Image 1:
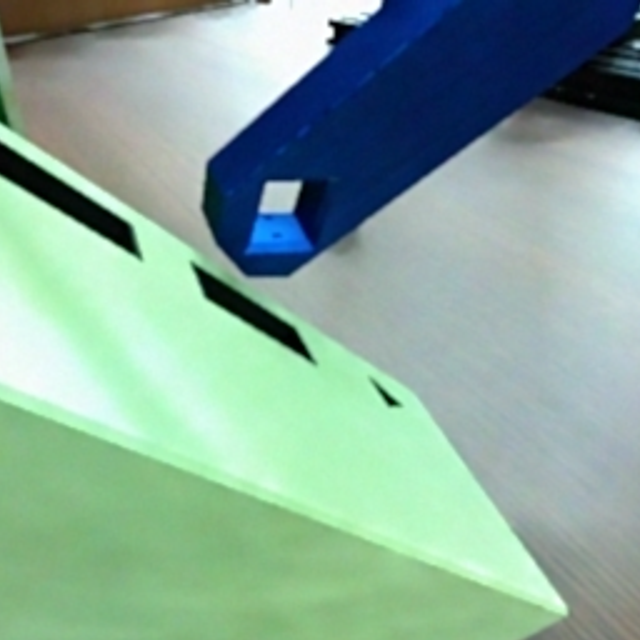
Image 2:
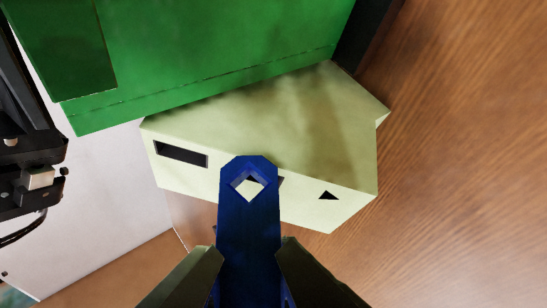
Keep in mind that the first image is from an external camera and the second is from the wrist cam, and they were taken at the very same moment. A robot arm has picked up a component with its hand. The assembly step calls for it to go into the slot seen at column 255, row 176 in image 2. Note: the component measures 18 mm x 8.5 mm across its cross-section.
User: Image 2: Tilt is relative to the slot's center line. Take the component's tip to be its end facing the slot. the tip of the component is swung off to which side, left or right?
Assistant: left
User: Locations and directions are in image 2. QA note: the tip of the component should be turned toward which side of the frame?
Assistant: Right
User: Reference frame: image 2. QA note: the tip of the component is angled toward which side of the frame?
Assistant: Left
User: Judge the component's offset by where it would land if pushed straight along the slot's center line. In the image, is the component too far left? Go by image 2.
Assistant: Yes
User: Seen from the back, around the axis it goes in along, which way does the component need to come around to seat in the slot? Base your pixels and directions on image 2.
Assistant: Clockwise
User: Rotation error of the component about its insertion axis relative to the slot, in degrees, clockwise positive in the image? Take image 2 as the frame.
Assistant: -10
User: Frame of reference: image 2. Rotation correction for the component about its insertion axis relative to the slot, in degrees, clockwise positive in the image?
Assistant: +10
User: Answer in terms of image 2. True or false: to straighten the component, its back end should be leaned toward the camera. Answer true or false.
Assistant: true
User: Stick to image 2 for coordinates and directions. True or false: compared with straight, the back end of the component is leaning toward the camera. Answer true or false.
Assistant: false
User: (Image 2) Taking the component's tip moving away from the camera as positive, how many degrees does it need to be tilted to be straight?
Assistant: 5°
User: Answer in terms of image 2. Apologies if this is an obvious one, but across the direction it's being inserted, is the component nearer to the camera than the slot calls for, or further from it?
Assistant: nearer
